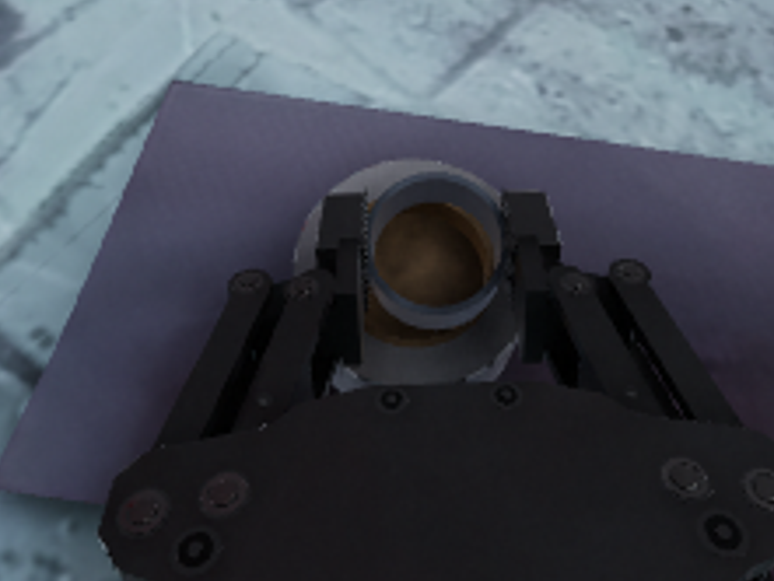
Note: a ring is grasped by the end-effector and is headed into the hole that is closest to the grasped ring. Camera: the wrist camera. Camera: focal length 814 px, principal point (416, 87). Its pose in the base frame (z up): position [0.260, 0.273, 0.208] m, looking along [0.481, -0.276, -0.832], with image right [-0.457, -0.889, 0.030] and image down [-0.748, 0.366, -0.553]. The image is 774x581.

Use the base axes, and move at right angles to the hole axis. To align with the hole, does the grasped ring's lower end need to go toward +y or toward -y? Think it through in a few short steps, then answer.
Move to the right ≈ -4.1 mm, along [-0.55, -0.84, 0.00]
Move further from the camera ≈ -0.2 mm, along [0.84, -0.55, 0.00]
y: -4.1 × -0.84 + -0.2 × -0.55 = 3.6 mm
So: +y

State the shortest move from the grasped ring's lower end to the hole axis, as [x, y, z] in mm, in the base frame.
[2.1, 3.6, 0.0]

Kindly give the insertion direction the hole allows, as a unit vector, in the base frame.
[0.00, 0.00, -1.00]

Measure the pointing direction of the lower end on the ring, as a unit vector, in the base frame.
[0.09, -0.07, -0.99]

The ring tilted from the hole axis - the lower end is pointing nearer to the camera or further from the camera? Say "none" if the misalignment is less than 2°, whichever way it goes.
further

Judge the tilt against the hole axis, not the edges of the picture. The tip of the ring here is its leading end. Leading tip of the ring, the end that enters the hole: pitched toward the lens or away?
Away

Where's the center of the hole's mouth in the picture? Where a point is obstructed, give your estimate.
(414, 264)

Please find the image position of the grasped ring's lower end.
(434, 259)

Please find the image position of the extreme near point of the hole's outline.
(406, 339)

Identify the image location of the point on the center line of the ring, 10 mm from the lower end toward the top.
(435, 246)

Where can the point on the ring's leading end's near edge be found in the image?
(427, 329)

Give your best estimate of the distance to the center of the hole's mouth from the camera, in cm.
18.4 cm

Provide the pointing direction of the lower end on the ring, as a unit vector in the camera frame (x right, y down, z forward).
[-0.01, 0.46, 0.89]

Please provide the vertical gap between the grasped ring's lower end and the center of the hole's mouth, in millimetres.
3.9

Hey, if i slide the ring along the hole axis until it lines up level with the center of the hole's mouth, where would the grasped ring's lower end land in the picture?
(433, 266)

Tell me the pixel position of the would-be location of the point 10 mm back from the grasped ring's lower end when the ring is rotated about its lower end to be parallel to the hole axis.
(436, 241)
